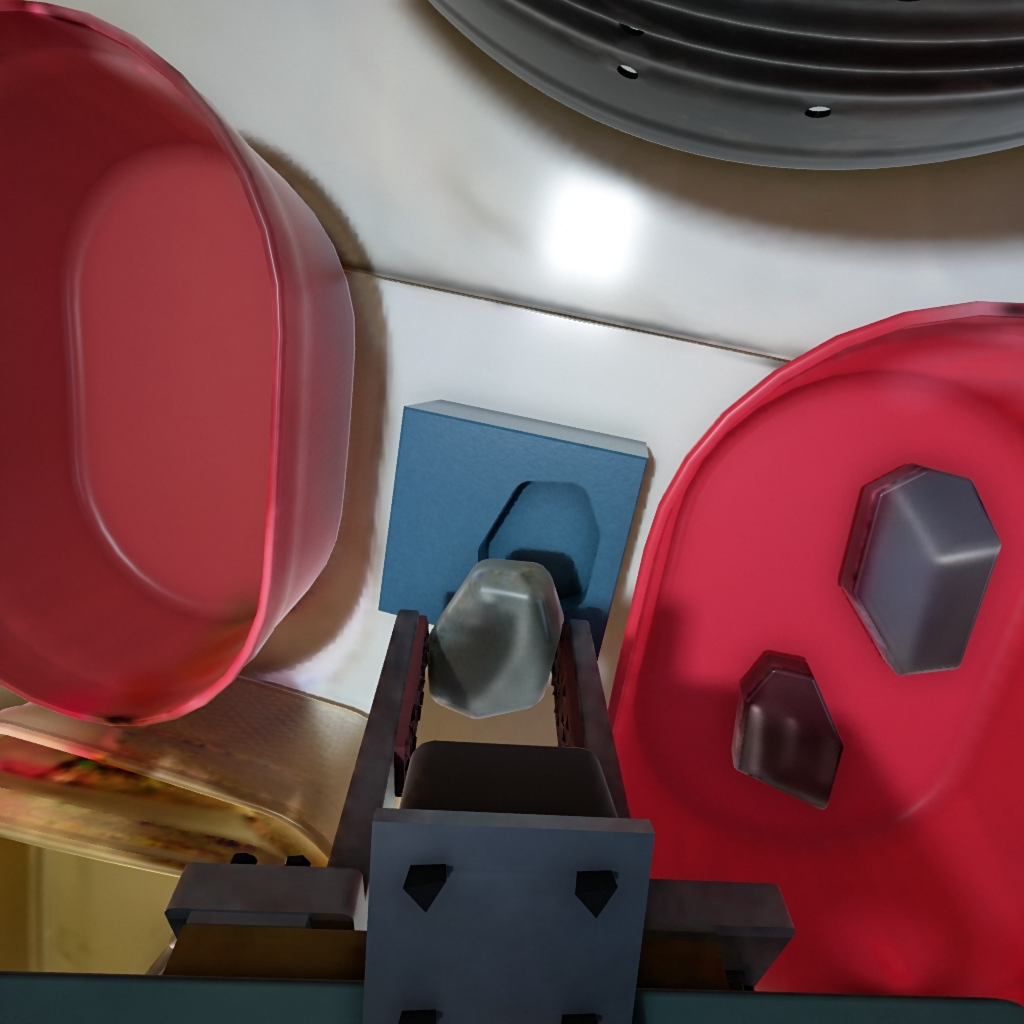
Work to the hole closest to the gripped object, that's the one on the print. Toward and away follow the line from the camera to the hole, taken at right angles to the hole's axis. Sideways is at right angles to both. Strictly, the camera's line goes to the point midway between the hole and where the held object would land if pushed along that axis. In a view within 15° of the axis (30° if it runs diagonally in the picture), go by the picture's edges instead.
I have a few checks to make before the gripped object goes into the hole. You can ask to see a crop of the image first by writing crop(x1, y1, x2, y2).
crop(290, 370, 690, 770)
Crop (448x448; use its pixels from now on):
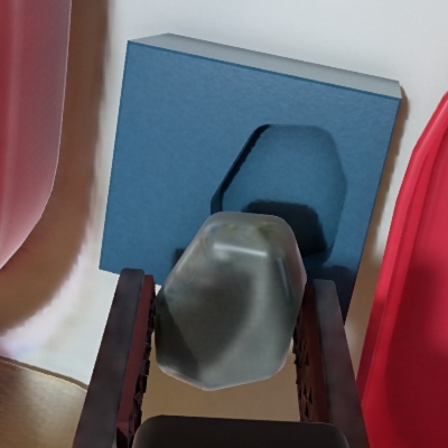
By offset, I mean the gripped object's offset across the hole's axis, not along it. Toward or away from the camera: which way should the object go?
Toward the camera
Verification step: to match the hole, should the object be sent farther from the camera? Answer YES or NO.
NO
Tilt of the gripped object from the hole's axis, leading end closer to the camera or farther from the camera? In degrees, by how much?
4° closer
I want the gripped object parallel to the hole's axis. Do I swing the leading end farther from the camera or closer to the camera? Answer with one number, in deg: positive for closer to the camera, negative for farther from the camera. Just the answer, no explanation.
-4
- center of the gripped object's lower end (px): (235, 281)
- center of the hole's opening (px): (275, 204)
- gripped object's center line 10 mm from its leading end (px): (226, 303)
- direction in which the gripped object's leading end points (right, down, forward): [0.20, -0.33, 0.92]
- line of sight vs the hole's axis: 20°
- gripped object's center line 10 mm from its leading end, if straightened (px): (225, 299)
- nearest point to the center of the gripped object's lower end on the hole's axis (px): (264, 224)
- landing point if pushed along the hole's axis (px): (248, 257)
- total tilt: 5°
